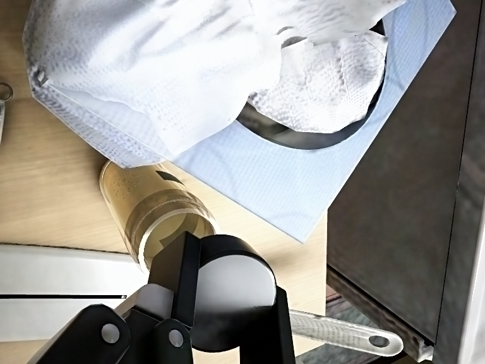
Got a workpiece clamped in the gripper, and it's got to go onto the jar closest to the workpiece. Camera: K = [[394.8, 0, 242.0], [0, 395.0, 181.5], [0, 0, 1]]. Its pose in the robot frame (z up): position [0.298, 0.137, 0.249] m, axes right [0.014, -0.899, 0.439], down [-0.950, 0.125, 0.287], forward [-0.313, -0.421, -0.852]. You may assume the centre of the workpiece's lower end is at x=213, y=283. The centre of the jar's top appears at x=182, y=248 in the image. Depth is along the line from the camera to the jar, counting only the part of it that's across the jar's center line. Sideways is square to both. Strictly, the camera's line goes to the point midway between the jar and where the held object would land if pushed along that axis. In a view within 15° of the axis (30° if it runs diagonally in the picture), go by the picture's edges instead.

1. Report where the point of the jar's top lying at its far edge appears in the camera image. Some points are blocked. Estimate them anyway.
x=202, y=276
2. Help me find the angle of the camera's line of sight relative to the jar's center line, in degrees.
32
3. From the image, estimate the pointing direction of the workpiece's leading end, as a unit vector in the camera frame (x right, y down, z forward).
[-0.39, -0.24, 0.89]
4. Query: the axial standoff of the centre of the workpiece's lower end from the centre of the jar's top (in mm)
17.3
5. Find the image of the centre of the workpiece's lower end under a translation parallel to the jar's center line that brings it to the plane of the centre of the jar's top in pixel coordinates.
x=198, y=263
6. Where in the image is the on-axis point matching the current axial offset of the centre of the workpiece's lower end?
x=196, y=268
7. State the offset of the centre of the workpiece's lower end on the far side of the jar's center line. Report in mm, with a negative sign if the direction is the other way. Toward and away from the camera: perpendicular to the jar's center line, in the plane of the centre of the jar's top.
10.9
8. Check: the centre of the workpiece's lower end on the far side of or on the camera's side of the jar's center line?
far side
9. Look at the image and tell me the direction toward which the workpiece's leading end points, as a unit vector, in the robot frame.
[-0.06, -0.06, -1.00]
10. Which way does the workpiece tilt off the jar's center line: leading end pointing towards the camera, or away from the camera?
away
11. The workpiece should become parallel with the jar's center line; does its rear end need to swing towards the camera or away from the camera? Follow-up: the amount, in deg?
4 deg away
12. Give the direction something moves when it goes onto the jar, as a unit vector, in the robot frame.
[0.00, 0.00, -1.00]
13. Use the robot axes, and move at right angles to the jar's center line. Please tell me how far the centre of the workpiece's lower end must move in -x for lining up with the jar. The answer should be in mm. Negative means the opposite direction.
-8.5
